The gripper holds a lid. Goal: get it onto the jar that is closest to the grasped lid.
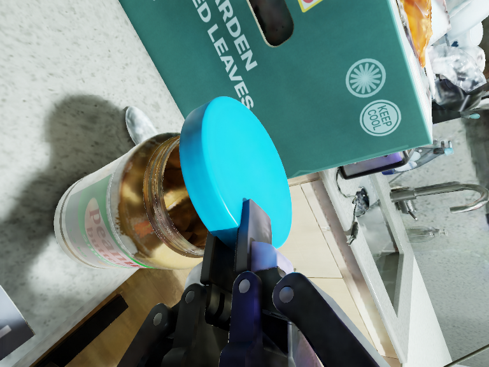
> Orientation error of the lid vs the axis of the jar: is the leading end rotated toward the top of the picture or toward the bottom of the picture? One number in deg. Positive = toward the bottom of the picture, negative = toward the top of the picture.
+5
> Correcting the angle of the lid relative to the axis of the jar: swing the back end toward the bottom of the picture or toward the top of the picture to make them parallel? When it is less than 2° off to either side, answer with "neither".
down
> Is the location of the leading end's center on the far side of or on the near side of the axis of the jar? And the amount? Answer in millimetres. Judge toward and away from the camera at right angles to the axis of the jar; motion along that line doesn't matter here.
7 mm to the near side
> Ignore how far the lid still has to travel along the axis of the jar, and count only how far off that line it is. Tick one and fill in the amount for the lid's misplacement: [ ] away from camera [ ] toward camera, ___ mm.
Toward camera, 7 mm
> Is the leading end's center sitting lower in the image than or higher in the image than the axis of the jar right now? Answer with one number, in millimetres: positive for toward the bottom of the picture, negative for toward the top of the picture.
-4
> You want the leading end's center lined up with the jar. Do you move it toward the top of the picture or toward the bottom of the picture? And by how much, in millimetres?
4 mm down
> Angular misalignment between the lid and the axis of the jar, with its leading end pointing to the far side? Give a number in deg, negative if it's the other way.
-11
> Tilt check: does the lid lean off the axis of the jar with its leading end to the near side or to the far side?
near side
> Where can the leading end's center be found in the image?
(235, 178)
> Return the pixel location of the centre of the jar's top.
(212, 190)
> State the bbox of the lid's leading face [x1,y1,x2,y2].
[178, 106, 272, 255]
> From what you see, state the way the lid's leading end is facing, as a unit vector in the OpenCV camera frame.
[-0.82, 0.32, 0.47]
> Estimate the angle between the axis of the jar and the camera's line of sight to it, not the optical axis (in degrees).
44
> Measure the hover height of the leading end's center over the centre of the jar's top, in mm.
29
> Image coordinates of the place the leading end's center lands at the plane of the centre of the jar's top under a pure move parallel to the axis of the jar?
(204, 186)
